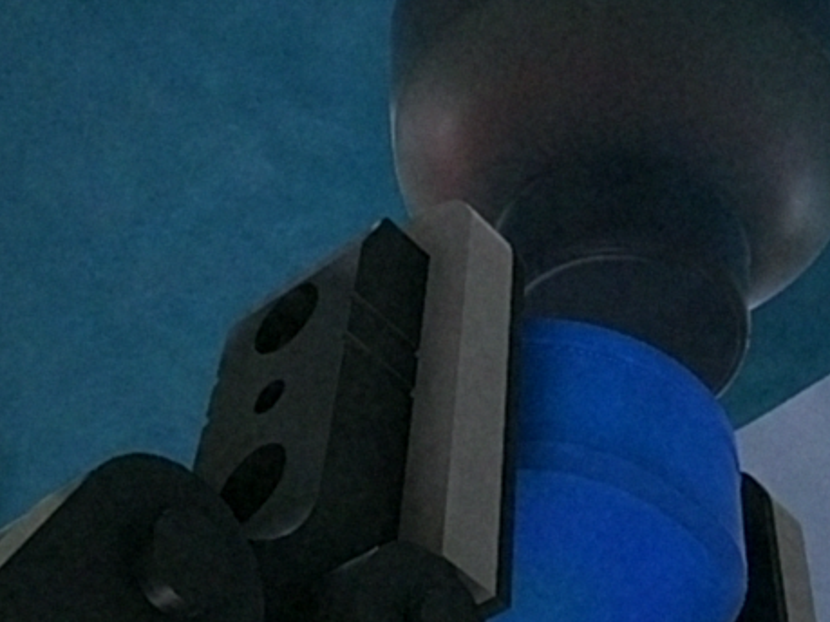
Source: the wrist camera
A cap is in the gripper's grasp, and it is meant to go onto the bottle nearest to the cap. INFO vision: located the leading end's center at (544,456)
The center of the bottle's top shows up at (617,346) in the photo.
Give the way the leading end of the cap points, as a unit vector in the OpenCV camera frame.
[0.03, -0.66, 0.75]
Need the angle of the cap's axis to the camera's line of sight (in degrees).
49
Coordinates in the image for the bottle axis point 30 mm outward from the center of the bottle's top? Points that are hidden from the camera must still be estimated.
(619,569)
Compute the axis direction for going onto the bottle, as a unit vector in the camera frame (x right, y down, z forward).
[0.06, -0.62, 0.78]
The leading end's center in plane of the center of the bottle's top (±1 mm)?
no
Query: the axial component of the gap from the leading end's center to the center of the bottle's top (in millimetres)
27
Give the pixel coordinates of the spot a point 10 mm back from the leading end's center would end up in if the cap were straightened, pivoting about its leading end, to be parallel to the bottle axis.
(540,545)
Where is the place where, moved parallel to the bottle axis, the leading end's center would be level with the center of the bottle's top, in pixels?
(553,262)
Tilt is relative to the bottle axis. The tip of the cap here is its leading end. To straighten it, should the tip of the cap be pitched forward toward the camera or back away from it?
The tip should be pitched back away from the camera.
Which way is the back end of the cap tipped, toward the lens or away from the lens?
Away from the lens
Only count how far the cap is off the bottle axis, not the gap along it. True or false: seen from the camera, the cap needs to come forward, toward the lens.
False
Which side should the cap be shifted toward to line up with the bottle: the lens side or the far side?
the far side
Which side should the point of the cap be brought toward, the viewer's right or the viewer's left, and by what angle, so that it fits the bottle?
The viewer's right, 2°
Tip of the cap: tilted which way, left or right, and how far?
2° to the left
